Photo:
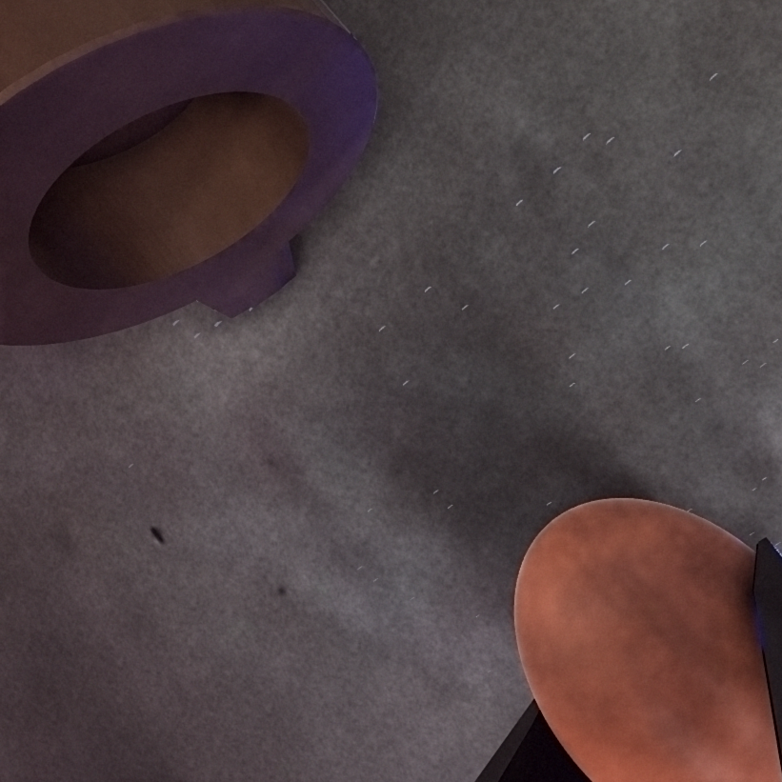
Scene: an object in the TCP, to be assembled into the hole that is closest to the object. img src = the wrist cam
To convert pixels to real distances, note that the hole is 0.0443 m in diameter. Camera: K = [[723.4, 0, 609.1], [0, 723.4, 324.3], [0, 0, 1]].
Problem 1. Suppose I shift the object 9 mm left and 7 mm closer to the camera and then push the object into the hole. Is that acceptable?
No. Swing the object's rear end 6.4 degrees left, pivoting on its leading end. Then make that move, and slide it straight in.
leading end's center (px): (541, 531)
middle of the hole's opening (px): (186, 196)
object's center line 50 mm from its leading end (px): (766, 744)
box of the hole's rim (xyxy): [28, 92, 309, 289]
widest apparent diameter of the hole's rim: 306 px
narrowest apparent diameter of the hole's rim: 157 px
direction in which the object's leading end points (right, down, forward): [-0.73, -0.68, 0.03]
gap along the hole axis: 77 mm
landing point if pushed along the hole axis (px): (248, 183)
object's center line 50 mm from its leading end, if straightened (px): (744, 773)
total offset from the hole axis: 11 mm
